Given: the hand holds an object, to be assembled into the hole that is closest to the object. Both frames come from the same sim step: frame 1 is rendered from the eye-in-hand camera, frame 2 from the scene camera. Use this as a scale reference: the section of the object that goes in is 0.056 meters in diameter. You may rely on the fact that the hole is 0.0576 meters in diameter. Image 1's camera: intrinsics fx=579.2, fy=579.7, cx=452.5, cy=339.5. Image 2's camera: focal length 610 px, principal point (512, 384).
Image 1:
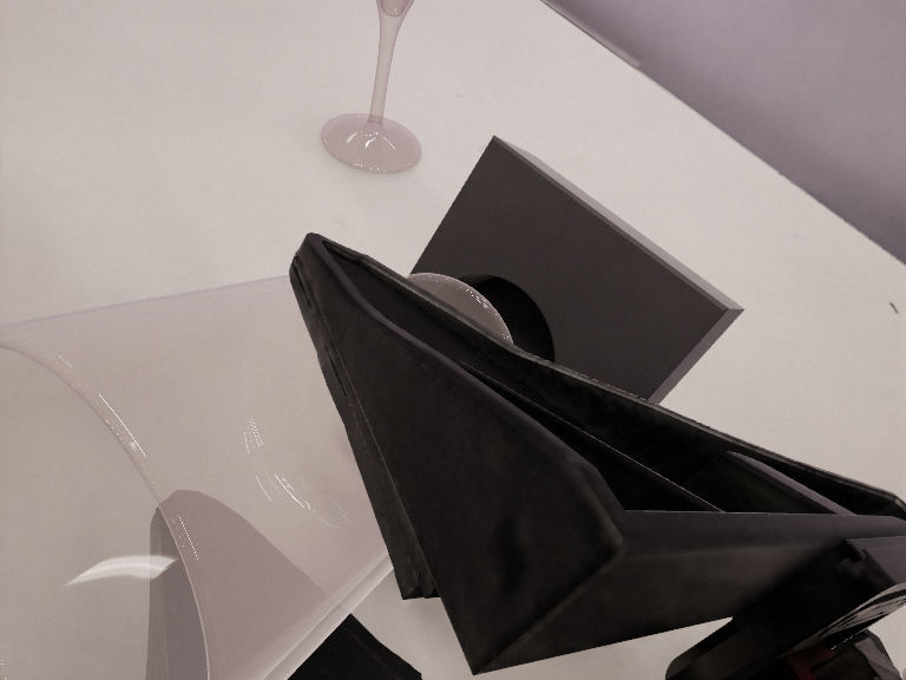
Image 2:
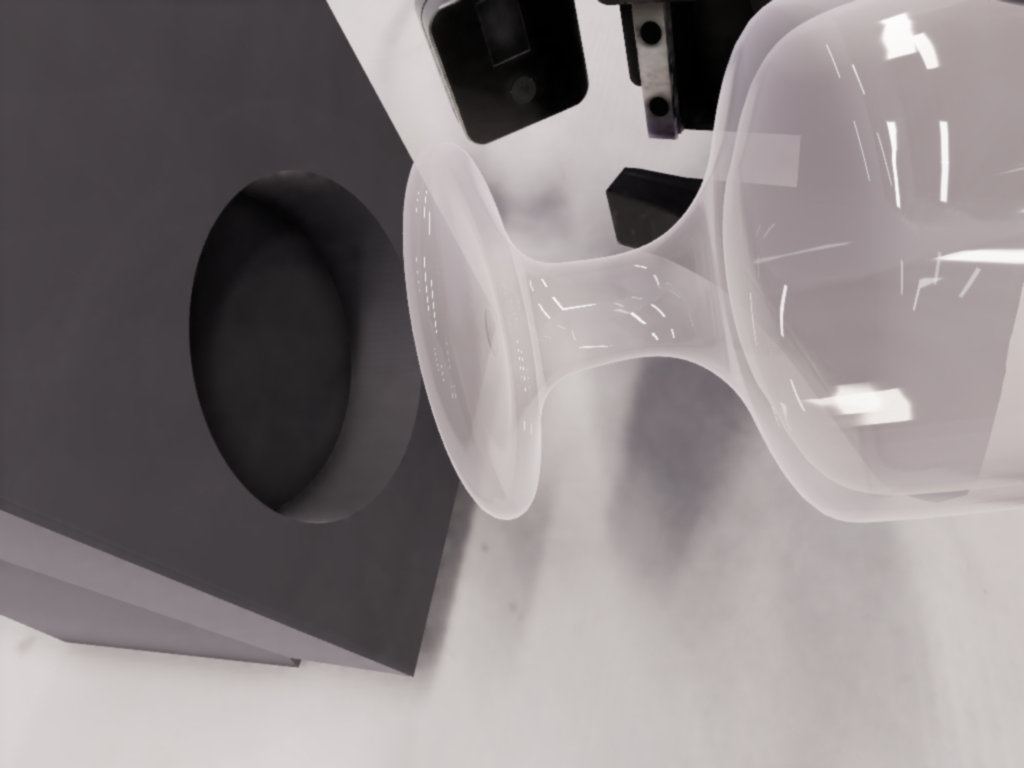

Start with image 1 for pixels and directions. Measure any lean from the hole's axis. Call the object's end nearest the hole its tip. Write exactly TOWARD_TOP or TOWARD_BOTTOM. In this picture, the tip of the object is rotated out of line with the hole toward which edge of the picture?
TOWARD_TOP

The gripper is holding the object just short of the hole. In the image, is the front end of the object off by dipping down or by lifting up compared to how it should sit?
up

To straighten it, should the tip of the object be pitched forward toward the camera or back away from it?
The tip should be pitched forward toward the camera.

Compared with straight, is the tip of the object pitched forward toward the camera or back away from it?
The tip is pitched back away from the camera.
